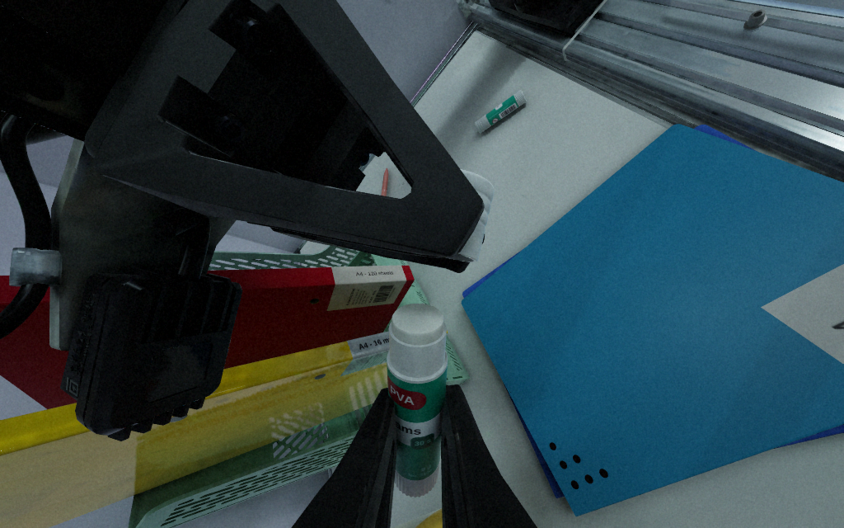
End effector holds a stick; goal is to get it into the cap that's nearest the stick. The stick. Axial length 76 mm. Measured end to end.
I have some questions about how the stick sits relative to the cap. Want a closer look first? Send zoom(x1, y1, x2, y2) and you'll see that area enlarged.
zoom(160, 90, 590, 520)
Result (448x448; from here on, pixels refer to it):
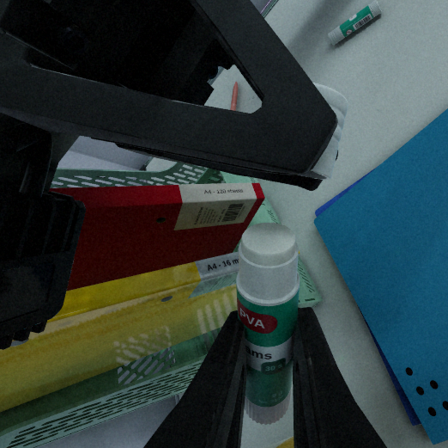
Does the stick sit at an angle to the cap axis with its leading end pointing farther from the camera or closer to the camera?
Closer
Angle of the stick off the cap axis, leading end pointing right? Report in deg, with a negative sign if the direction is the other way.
-10
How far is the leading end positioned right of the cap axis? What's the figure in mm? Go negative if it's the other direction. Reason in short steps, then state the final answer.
Leading end at (268, 235), cap at (293, 170)
Gap along the axis ≈ 19.0 mm
Pushed straight in, it lands at (284, 170)
Its miss has a component of 8.0 px left
Scale that way ≈ 3.66 px/mm
Offset = 8.0 / 3.66 = 2.2 mm
=> -2.2
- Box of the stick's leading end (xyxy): [240, 221, 296, 253]
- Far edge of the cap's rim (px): (292, 173)
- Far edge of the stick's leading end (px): (270, 221)
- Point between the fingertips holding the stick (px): (268, 323)
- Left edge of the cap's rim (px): (260, 162)
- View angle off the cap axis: 84°
